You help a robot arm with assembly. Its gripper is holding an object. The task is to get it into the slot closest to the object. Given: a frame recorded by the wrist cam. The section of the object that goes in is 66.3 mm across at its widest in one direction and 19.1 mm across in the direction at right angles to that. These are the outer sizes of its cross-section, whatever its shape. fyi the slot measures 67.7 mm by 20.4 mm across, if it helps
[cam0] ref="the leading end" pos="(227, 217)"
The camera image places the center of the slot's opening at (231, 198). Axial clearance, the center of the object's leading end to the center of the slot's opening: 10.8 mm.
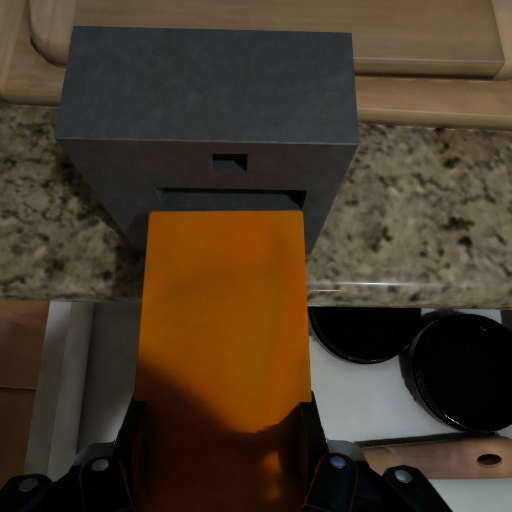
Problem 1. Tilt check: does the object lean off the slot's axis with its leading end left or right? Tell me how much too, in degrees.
Left, 1°
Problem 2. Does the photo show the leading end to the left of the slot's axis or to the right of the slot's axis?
Left
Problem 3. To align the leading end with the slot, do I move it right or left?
Right
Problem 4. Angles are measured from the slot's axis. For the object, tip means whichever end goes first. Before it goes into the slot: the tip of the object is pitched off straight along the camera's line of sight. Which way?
Toward the lens
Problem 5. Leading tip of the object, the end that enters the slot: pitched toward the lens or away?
Toward the lens
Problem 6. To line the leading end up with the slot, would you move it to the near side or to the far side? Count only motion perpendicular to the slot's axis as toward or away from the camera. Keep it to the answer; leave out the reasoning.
Far side
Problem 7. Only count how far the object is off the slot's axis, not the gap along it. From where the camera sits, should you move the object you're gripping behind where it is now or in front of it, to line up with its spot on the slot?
Behind
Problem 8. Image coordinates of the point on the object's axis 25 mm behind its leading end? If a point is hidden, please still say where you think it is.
(226, 271)
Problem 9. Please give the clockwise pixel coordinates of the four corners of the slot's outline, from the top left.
(153, 187), (307, 190), (302, 209), (161, 206)
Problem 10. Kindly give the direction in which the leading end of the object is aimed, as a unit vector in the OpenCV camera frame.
[-0.01, -0.96, 0.29]
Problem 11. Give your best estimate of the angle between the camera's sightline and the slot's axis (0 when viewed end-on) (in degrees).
65°
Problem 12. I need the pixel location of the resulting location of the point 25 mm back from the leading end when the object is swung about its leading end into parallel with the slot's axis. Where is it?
(225, 271)
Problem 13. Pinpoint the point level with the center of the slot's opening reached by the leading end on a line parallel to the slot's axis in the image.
(228, 195)
